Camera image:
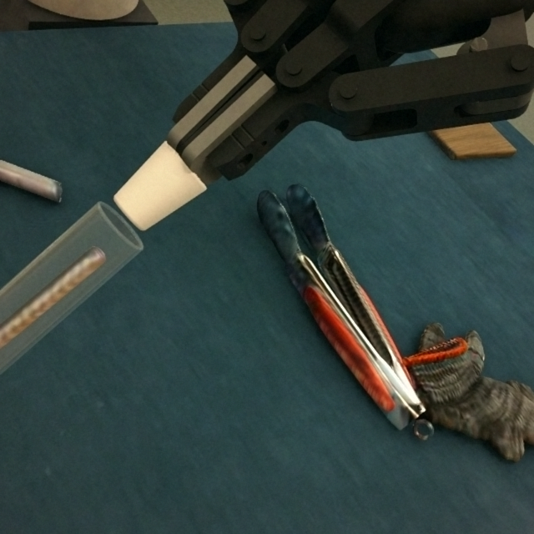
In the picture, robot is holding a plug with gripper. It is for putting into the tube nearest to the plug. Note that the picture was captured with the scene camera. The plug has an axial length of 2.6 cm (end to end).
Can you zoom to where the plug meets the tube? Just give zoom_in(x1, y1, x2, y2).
zoom_in(80, 150, 210, 280)
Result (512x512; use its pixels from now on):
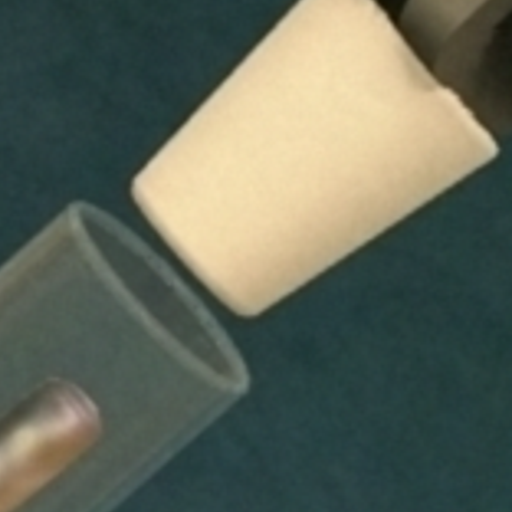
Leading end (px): (188, 253)
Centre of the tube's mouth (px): (163, 295)
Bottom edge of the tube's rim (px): (242, 377)
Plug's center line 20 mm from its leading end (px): (367, 102)
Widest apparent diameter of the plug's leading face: 183 px
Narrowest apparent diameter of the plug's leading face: 21 px
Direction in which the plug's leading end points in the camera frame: [-0.76, 0.65, 0.00]
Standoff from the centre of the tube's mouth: 3.0 mm
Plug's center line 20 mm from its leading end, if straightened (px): (361, 97)
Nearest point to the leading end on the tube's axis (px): (190, 271)
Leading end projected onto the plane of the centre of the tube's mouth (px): (163, 276)
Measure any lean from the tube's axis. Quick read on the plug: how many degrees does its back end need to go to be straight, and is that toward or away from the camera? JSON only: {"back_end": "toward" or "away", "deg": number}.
{"back_end": "toward", "deg": 3.8}
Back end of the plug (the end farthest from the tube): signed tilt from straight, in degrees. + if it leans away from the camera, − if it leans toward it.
3.8°
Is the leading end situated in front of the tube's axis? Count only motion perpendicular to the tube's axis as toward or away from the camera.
No
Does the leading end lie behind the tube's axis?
Yes
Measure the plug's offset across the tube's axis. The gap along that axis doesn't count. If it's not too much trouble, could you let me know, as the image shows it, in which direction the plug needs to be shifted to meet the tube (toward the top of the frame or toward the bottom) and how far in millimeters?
Toward the bottom of the frame, 1.2 mm
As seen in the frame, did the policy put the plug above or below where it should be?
Above
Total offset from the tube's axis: 5.7 mm
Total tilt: 4.2°
